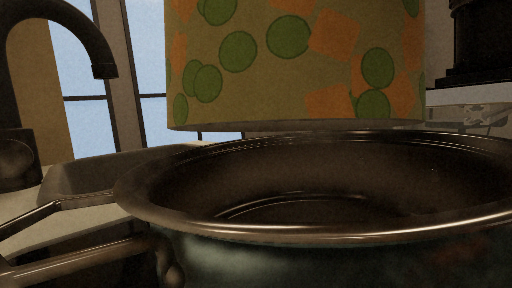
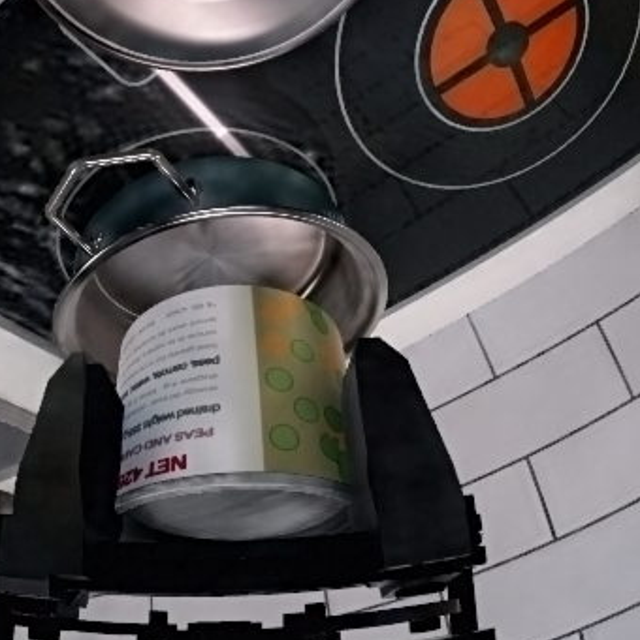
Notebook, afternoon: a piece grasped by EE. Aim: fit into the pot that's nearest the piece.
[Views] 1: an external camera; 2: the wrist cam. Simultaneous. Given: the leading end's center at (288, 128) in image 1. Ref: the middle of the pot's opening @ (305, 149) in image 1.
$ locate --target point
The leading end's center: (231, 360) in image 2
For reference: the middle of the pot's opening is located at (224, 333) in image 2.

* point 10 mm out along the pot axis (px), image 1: (303, 115)
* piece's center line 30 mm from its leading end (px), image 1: (286, 22)
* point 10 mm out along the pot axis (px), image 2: (229, 361)
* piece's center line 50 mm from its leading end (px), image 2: (236, 520)
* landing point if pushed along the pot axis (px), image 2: (228, 342)
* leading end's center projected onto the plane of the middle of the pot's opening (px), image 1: (289, 151)
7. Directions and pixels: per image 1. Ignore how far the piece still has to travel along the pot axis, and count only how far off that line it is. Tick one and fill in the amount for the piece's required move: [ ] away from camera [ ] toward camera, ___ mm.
Away from camera, 2 mm
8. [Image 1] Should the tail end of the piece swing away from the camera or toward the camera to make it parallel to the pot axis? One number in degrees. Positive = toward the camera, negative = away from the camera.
7
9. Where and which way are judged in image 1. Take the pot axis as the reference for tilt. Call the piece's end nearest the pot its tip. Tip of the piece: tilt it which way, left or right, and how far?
3° to the right
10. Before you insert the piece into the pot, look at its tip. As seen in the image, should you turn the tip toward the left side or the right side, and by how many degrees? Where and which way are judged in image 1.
The right side, 3 degrees
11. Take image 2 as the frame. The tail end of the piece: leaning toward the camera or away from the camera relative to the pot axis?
toward
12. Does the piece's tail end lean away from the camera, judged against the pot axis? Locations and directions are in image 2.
no
